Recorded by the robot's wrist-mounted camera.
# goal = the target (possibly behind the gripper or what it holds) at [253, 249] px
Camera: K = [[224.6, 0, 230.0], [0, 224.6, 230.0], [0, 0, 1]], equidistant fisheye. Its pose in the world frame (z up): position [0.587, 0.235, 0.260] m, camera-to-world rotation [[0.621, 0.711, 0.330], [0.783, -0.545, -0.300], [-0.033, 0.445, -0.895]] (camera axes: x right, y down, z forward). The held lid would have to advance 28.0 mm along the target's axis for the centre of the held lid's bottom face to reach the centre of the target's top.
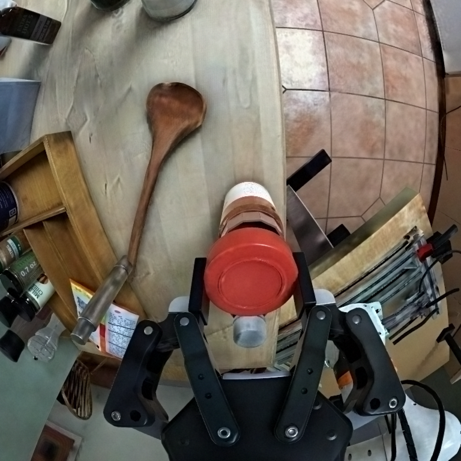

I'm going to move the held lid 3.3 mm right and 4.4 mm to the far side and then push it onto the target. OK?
Yes. It's already straight, so go ahead.

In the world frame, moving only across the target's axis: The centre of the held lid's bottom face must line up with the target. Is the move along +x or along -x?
+x

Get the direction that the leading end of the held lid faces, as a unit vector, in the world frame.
[-0.01, -0.01, -1.00]

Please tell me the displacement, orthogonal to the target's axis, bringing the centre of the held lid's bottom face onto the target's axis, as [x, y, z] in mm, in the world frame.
[5.4, 0.5, 0.0]

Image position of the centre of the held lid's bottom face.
(249, 266)

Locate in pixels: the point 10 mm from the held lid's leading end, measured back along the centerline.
(250, 276)

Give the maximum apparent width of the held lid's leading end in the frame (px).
87 px

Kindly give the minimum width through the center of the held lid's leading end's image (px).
71 px

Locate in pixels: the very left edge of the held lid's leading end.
(206, 270)

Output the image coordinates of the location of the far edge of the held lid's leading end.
(252, 298)

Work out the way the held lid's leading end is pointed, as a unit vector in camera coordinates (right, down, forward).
[0.02, -0.45, 0.89]

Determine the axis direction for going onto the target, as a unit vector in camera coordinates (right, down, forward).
[0.03, -0.45, 0.89]

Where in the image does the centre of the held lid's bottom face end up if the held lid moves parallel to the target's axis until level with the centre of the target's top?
(248, 244)

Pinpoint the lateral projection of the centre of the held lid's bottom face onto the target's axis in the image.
(255, 271)
